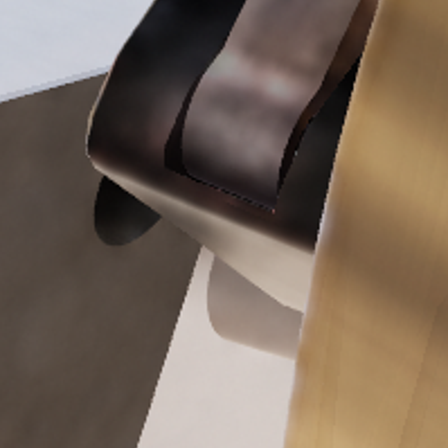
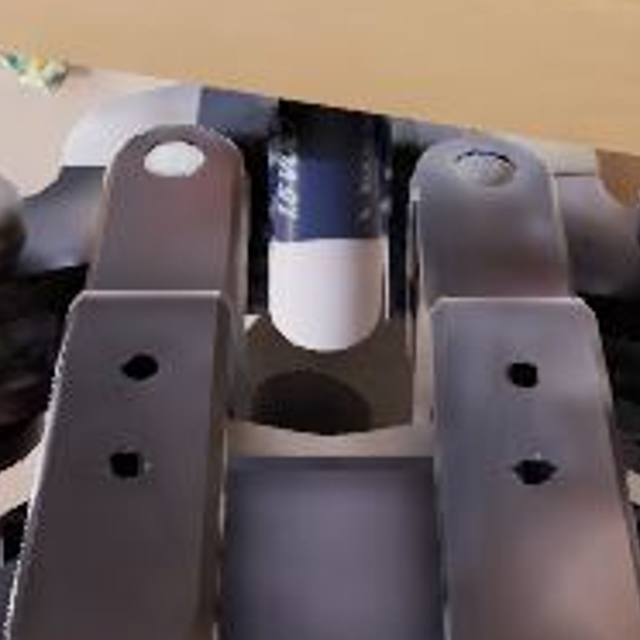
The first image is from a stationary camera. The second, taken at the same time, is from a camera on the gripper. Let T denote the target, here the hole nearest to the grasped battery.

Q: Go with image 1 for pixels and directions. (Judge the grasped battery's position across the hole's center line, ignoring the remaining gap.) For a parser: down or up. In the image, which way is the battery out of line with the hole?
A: down

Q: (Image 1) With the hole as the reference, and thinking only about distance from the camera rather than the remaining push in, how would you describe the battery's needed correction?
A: Closer to the camera

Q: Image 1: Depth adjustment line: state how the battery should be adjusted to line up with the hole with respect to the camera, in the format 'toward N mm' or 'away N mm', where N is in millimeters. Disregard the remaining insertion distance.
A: toward 4.9 mm

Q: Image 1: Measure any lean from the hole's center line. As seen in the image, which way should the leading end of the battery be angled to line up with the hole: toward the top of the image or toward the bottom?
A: top

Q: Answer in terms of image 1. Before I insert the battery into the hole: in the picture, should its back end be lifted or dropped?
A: Dropped

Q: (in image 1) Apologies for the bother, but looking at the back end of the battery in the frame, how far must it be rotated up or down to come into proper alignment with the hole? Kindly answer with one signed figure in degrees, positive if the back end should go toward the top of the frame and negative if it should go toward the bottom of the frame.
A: -12°
